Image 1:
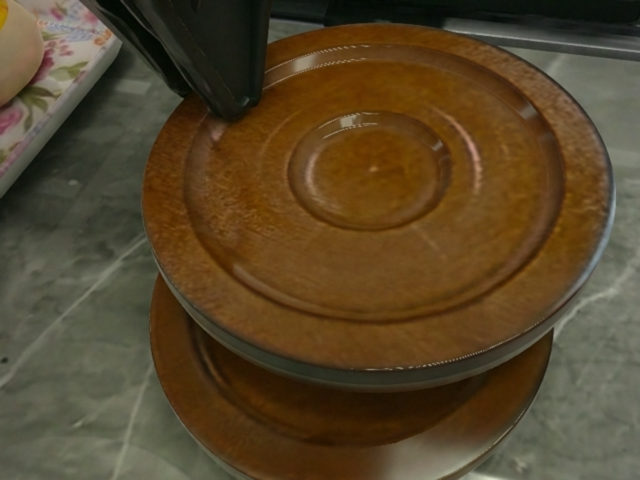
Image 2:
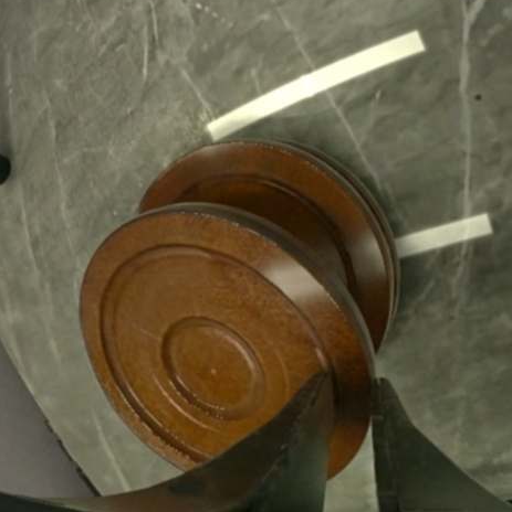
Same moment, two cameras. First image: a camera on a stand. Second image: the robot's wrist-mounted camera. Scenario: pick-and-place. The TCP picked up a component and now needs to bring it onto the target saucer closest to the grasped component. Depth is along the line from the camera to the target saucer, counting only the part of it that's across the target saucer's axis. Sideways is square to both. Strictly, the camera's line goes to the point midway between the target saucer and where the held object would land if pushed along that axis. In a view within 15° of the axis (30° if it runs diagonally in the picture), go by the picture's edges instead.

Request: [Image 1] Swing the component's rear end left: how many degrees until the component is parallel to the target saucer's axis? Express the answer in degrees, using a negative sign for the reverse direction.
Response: 0
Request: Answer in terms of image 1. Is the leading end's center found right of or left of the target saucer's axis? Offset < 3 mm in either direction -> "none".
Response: Right
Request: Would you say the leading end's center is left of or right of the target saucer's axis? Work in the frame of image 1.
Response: Right
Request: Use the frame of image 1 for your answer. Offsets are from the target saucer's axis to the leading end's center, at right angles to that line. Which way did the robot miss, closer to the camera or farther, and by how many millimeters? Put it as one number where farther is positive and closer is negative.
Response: +13 mm
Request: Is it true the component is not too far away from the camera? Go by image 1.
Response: No
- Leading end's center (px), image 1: (370, 189)
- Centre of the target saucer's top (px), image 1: (346, 289)
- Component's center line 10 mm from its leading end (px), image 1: (370, 162)
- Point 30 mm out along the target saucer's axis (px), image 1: (342, 223)
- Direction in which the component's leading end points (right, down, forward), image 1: [0.07, 0.60, 0.80]
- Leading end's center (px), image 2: (220, 358)
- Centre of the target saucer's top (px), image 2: (244, 288)
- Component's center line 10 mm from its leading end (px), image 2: (207, 374)
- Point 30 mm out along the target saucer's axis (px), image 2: (207, 324)
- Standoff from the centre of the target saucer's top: 28 mm
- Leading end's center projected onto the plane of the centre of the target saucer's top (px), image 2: (252, 322)
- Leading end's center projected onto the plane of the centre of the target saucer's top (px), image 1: (370, 251)
